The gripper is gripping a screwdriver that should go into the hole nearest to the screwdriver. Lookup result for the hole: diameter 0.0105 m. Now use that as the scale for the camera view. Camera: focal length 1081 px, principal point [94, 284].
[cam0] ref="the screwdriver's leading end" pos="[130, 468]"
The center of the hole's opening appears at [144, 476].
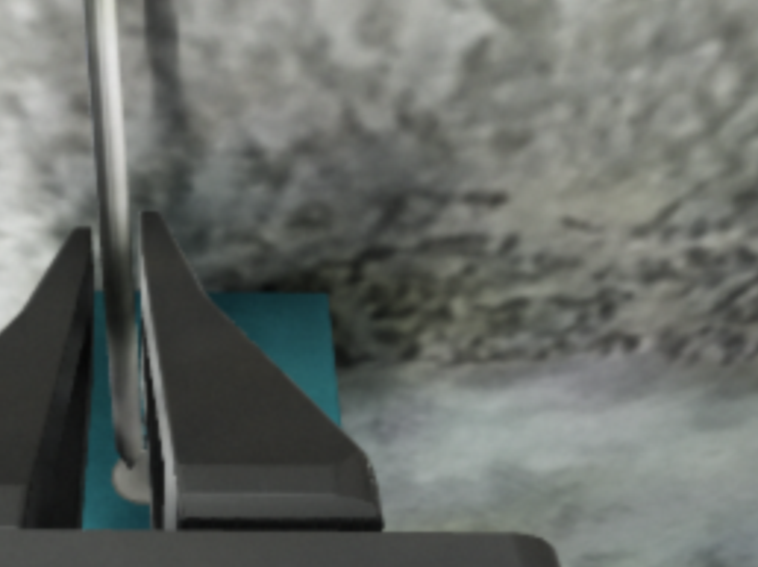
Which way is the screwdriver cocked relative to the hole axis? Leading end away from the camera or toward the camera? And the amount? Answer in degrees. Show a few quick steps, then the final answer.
Leading end at [130, 468]
50 mm back along its center line: [113, 220]
If it were straight, that would be at [116, 269]
The difference has a component of 57.6 px away from the camera
At about 4.44 px/mm, that's 57.6 / 4.44 = 13.0 mm
Its rear end leans asin(13.0 / 50) = 15° that way, so its leading end points toward the camera
=> Toward, 15 degrees
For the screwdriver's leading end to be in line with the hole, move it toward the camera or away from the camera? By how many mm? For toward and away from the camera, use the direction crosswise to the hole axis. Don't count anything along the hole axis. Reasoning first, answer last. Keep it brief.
Leading end at [130, 468], hole at [144, 476]
Gap along the axis ≈ 2.1 mm
Pushed straight in, it lands at [131, 475]
Its miss has a component of 2.1 px away from the camera
Scale that way ≈ 4.57 px/mm
Offset = 2.1 / 4.57 = 0.5 mm
=> Toward, 0.5 mm
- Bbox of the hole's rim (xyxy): [115, 452, 173, 500]
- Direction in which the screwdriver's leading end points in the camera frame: [0.07, 0.87, 0.50]
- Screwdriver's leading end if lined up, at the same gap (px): [144, 469]
